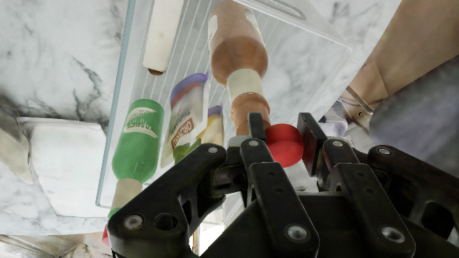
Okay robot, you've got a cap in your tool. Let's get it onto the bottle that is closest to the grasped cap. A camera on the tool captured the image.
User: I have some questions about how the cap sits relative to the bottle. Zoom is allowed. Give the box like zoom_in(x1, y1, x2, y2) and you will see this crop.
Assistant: zoom_in(210, 50, 340, 180)
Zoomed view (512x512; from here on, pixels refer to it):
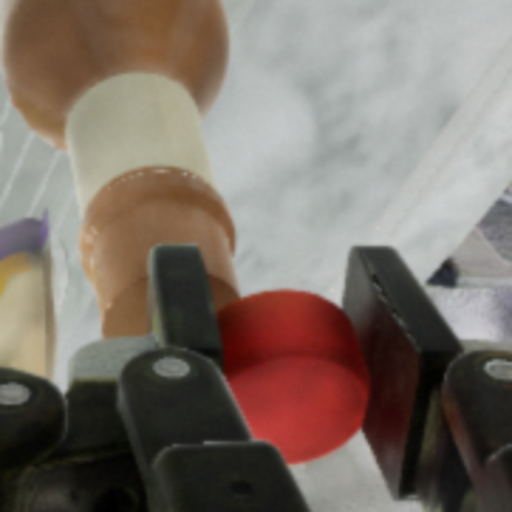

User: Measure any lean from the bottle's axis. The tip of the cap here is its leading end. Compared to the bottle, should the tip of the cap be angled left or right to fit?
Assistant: Left.

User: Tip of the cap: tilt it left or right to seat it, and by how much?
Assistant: Left by 4.0°

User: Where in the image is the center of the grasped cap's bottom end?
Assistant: (273, 351)

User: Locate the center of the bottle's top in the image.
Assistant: (172, 325)

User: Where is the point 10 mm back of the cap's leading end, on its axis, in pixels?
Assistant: (281, 400)

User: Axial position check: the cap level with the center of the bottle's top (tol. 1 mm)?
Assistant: no

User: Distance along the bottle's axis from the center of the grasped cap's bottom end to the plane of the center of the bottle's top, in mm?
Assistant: 8 mm

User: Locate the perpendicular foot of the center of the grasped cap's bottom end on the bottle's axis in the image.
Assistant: (179, 363)

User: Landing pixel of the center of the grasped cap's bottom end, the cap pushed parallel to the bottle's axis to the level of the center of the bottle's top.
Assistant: (262, 313)
